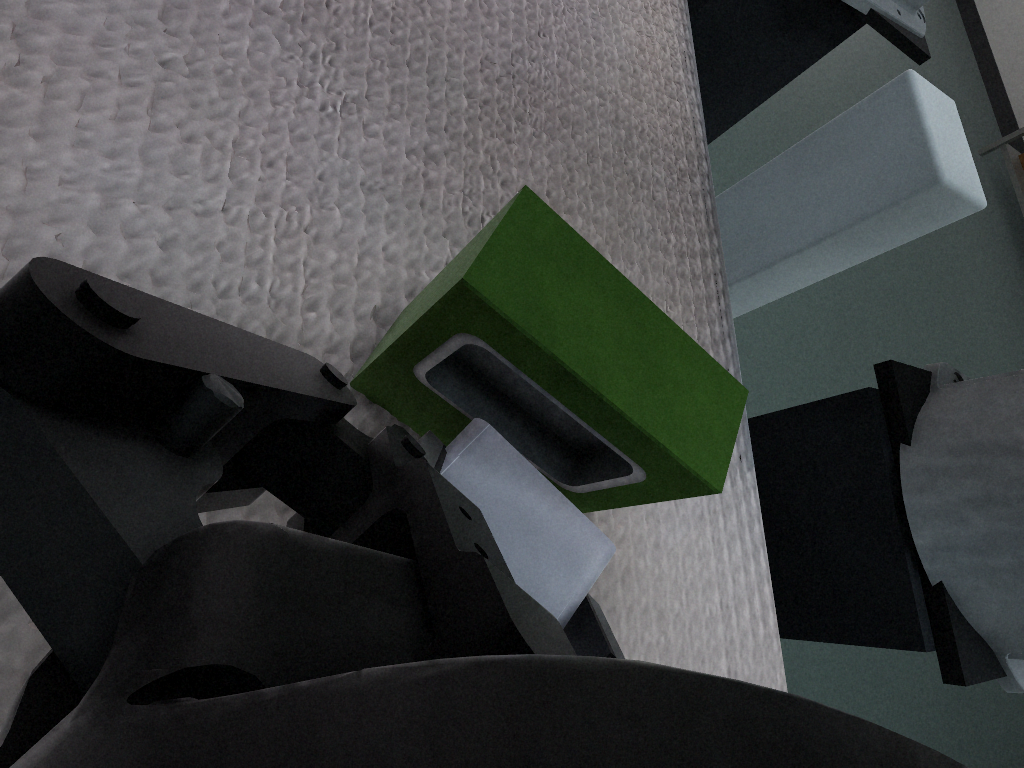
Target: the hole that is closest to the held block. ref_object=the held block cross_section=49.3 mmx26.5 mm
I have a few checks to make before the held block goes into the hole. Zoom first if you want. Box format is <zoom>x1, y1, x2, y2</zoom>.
<zoom>300, 240, 740, 680</zoom>
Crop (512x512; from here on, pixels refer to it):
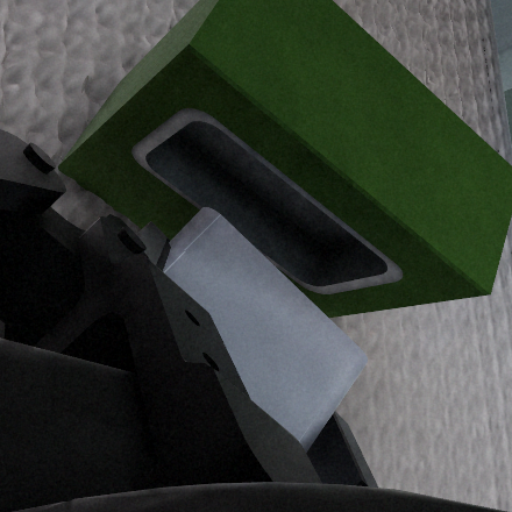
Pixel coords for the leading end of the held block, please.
(268, 294)
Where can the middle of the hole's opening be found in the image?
(263, 213)
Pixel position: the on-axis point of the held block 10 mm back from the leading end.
(242, 326)
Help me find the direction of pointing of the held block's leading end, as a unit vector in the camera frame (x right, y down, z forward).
[0.61, -0.63, 0.49]
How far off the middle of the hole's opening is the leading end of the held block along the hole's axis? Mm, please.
9.1 mm
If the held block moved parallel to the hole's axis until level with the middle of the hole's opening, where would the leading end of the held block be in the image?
(283, 261)
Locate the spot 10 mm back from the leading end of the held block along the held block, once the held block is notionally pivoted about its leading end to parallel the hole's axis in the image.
(251, 332)
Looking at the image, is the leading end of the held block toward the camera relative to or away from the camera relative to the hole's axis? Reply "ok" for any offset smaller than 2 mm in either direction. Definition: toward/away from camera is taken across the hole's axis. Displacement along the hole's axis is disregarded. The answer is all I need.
away
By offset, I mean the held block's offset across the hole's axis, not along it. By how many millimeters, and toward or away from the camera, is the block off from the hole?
17.4 mm away from the camera.
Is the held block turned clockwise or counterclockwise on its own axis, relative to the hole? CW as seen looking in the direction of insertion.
counterclockwise
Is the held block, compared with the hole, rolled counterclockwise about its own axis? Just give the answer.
yes
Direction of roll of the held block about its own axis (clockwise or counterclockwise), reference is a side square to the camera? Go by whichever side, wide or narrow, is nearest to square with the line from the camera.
clockwise
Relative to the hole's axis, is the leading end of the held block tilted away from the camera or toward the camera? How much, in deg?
away, 1°
